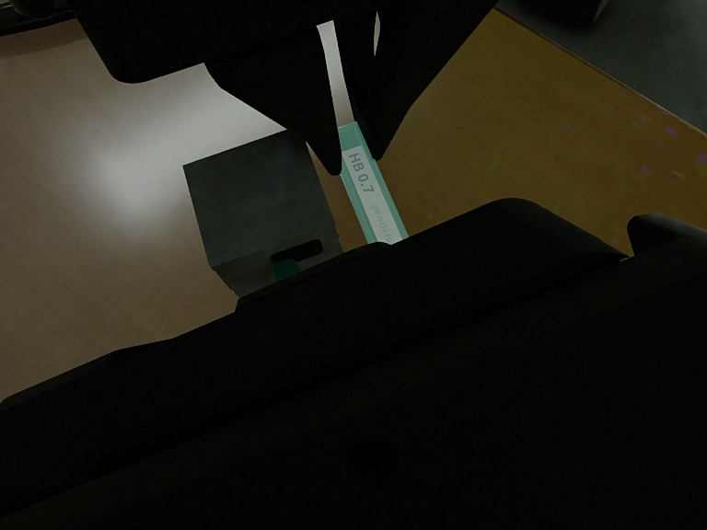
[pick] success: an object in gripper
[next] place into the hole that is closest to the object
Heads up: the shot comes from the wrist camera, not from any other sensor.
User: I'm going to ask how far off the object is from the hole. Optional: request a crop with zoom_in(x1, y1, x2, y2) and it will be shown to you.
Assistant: zoom_in(190, 190, 350, 350)
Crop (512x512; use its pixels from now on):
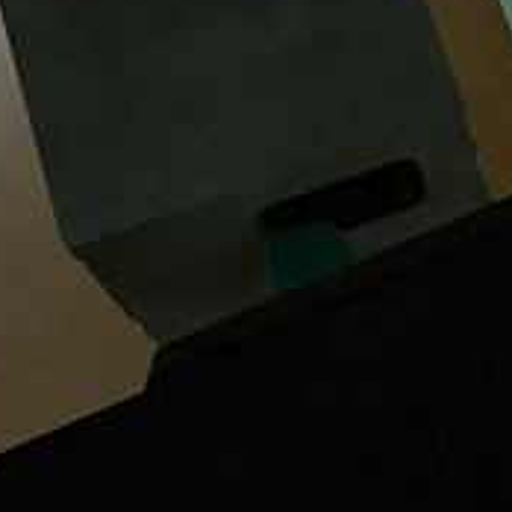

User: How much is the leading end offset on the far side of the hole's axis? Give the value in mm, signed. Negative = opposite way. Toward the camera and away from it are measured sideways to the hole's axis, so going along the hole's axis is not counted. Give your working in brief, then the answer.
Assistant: Leading end at (299, 232), hole at (342, 206)
Gap along the axis ≈ 0.3 mm
Pushed straight in, it lands at (297, 229)
Its miss has a component of 7.7 px away from the camera
Scale that way ≈ 5.31 px/mm
Offset = 7.7 / 5.31 = 1.5 mm
So: 1.5

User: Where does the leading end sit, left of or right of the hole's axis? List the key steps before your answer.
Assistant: Leading end at (299, 232), hole at (342, 206)
Gap along the axis ≈ 0.3 mm
Pushed straight in, it lands at (297, 229)
Its miss has a component of 49.3 px left
Scale that way ≈ 13.12 px/mm
Offset = 49.3 / 13.12 = 3.8 mm
So: Left

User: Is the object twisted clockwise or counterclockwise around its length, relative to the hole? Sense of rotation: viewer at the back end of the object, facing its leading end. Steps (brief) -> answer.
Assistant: Across its leading end, its midline runs from (262, 241) to (335, 224)
Matched to the hole, that would run from (263, 245) to (334, 220)
So it's rolled about 15° clockwise
So: Clockwise

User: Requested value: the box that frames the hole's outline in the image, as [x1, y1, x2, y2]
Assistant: [247, 154, 431, 256]

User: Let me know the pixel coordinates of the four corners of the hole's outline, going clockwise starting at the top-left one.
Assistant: (247, 213), (414, 154), (431, 201), (274, 256)

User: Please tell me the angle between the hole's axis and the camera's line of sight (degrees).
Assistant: 66°

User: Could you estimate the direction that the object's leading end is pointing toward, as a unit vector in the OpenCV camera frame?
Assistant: [-0.32, -0.87, 0.38]

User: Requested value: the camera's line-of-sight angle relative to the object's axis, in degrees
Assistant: 65°
